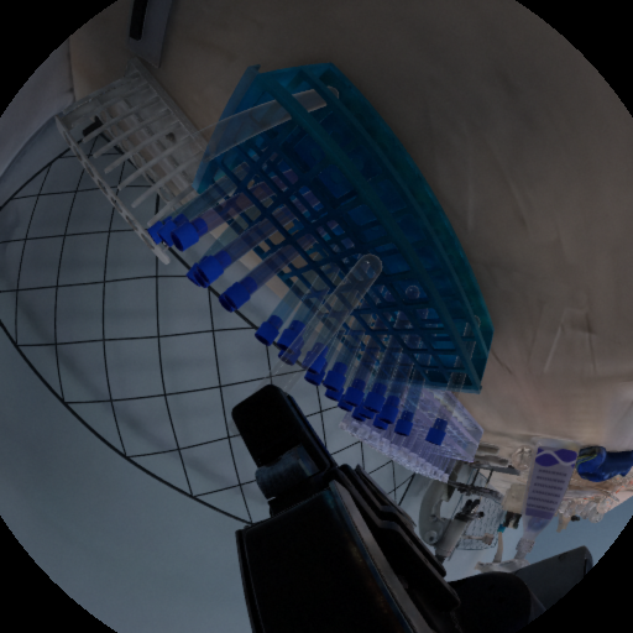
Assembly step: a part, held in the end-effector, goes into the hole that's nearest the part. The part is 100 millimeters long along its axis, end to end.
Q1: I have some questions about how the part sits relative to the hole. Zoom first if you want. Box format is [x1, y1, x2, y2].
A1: [310, 190, 460, 340]
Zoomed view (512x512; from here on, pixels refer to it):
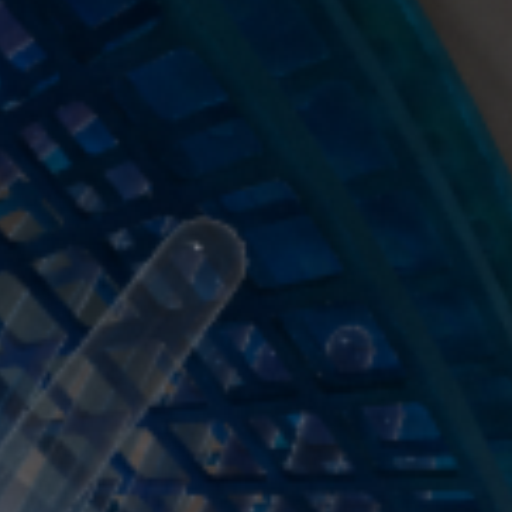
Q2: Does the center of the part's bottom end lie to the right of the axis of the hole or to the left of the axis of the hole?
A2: left
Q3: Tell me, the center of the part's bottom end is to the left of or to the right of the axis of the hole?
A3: left
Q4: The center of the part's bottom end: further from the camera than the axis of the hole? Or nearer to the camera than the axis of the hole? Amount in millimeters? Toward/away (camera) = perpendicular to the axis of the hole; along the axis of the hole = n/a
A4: nearer, 3.5 mm
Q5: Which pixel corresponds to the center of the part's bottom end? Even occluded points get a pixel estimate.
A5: (225, 232)
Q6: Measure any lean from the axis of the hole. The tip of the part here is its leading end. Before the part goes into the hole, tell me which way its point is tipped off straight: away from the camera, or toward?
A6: Toward
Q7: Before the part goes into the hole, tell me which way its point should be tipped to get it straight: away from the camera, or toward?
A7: Away
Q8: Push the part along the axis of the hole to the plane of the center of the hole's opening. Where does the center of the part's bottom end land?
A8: (240, 207)
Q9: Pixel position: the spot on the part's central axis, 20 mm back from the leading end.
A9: (146, 334)
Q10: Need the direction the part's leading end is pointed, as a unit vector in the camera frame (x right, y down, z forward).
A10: [0.61, -0.76, 0.24]
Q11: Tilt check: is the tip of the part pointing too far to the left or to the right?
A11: right
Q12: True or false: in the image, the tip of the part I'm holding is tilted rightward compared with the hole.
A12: True
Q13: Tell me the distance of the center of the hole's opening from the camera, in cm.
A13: 13.2 cm
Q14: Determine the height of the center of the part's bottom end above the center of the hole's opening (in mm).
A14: 5.9 mm
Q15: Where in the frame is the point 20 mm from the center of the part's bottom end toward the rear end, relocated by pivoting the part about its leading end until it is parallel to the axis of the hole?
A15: (165, 330)
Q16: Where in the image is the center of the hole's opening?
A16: (267, 242)
